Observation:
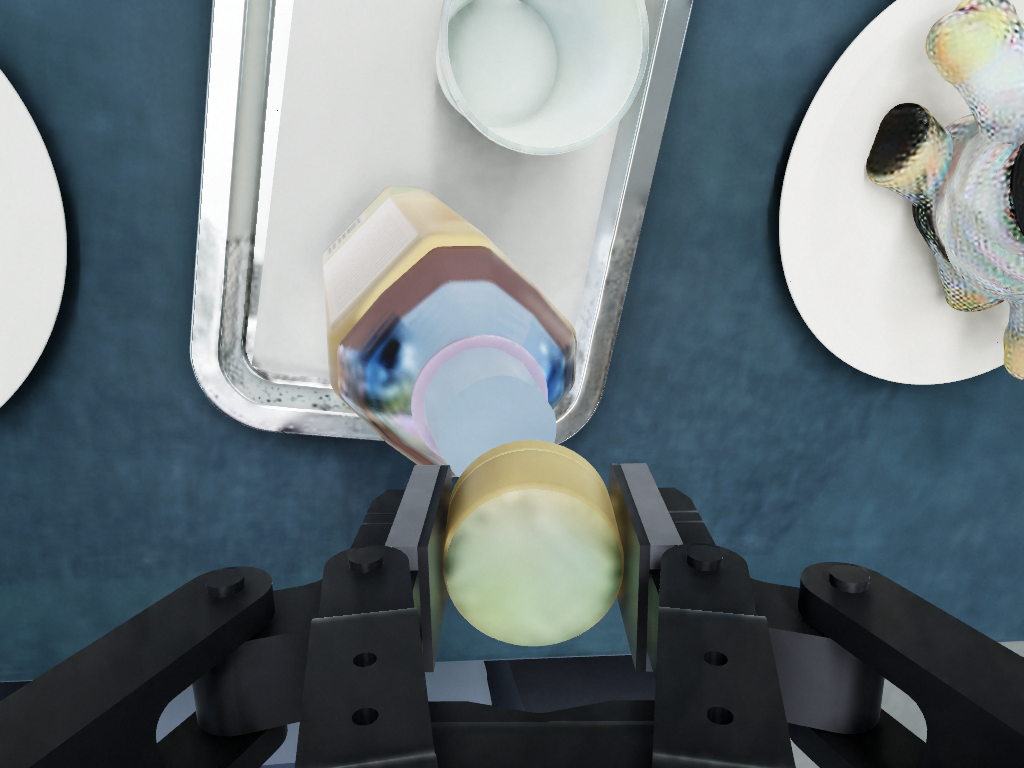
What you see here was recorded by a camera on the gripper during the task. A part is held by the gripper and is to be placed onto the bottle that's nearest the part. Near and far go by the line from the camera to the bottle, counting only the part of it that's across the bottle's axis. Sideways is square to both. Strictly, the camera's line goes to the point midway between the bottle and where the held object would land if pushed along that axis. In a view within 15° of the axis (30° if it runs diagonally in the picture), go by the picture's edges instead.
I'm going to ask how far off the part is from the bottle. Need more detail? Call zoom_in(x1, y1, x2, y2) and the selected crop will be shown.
zoom_in(340, 270, 690, 620)
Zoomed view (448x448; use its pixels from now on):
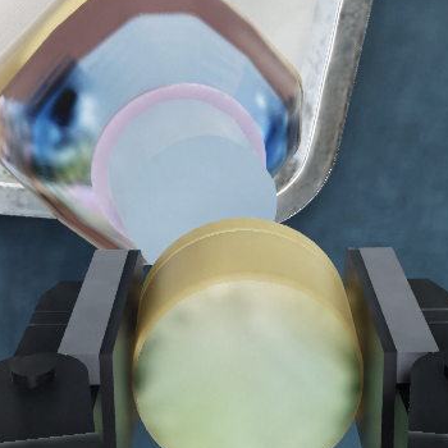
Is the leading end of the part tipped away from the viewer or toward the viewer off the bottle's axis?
Away
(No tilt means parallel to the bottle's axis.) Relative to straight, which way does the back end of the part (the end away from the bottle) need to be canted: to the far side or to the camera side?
Far side
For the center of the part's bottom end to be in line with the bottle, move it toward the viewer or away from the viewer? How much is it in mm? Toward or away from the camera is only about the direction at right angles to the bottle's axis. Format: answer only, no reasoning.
Toward, 7.4 mm
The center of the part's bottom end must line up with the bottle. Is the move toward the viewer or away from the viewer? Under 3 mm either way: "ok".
Toward
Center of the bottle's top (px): (202, 209)
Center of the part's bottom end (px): (243, 314)
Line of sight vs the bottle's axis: 24.7 deg
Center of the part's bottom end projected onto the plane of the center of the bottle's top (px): (209, 248)
